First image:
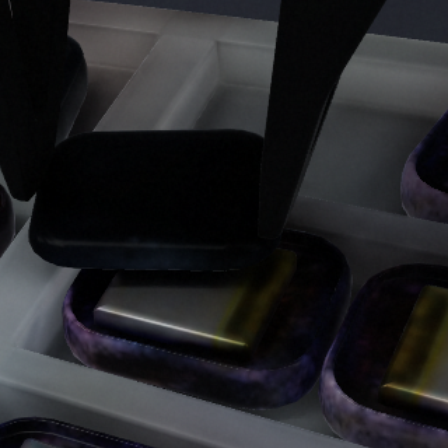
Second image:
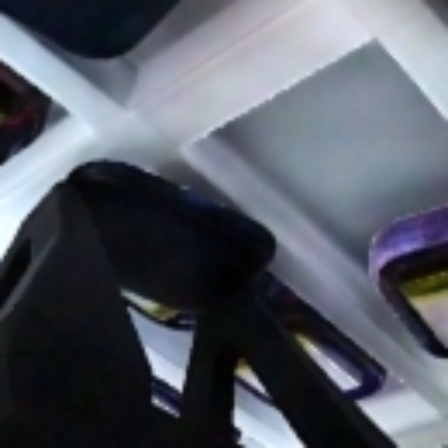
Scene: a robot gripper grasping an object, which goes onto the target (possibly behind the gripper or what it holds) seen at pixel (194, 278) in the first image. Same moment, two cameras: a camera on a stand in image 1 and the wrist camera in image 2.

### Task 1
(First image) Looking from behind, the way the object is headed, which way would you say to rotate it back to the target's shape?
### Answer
Clockwise.

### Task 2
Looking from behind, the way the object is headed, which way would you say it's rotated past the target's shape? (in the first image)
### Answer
Counterclockwise.

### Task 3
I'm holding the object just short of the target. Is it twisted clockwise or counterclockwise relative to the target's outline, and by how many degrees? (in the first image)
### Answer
Counterclockwise, 18.0 degrees.

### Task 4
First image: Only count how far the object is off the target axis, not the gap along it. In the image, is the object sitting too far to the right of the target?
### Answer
No

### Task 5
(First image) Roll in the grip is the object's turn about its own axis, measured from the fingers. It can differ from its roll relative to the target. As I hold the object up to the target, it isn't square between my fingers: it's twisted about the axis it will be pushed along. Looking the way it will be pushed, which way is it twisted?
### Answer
Counterclockwise

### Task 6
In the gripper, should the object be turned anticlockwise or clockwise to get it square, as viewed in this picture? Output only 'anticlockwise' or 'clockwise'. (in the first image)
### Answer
clockwise

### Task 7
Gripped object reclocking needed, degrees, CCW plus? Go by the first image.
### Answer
-11.4°

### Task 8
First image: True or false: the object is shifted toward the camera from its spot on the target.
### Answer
False

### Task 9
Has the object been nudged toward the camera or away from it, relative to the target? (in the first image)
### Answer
Away from it

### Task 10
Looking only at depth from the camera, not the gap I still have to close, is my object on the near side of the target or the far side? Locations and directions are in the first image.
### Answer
It's on the far side.

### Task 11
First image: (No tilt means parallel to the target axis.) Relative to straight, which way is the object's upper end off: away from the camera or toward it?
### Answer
Its upper end is off toward the camera.

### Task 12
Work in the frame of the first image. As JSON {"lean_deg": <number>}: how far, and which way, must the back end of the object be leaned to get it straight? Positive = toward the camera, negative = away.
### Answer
{"lean_deg": -1.9}
